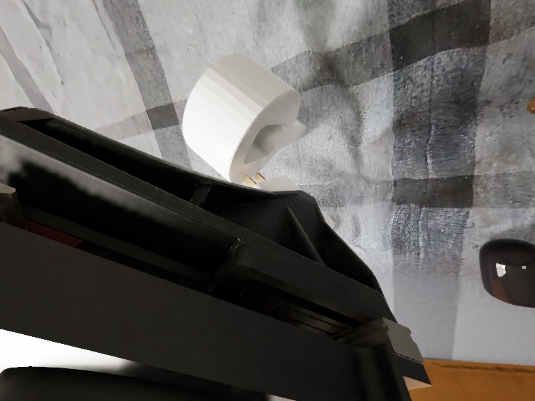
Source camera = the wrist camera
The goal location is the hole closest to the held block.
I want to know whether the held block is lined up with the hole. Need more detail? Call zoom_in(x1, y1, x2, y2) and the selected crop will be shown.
zoom_in(170, 80, 350, 260)
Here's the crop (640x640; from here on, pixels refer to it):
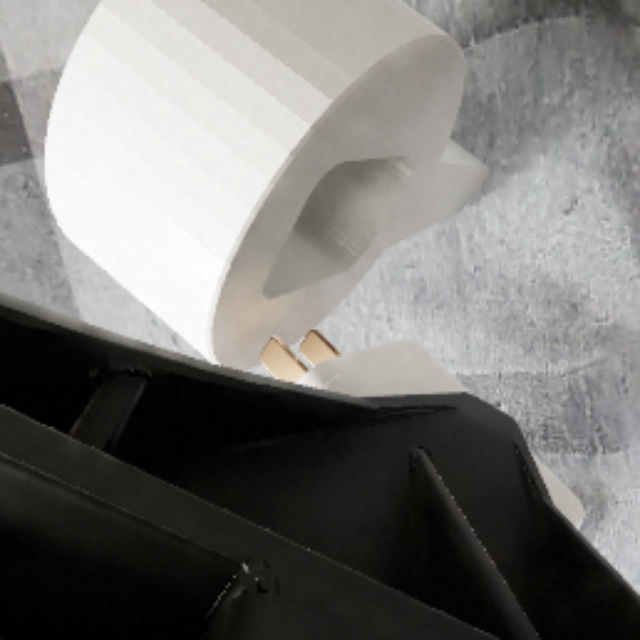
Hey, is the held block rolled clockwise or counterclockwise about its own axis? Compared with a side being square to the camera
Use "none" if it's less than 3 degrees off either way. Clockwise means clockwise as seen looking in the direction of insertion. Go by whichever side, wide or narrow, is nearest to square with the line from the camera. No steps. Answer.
Counterclockwise
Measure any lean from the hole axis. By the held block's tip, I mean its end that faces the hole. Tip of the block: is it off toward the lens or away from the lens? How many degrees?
Away from the lens, 7°
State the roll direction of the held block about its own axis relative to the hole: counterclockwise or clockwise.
Clockwise
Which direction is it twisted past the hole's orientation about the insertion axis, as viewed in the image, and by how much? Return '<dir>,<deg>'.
clockwise,2
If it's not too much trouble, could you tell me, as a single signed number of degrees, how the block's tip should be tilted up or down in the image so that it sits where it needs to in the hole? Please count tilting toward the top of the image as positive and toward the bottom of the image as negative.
-5°
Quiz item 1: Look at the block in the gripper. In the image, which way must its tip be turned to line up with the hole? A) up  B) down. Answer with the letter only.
B
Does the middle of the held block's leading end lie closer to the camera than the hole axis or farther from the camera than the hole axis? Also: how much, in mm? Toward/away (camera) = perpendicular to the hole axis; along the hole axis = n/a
2 mm farther
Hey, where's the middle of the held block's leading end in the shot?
(286, 342)
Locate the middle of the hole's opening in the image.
(343, 225)
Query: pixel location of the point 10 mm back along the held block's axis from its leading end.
(319, 376)
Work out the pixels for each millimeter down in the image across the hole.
5.3
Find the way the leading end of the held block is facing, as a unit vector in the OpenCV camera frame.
[-0.66, -0.71, 0.25]
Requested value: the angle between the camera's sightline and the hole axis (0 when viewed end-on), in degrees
72
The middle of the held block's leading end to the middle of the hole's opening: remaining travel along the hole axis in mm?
5 mm
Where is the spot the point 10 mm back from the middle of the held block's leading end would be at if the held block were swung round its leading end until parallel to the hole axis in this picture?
(324, 373)
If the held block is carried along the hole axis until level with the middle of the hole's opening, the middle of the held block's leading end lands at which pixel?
(268, 326)
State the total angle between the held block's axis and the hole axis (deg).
9
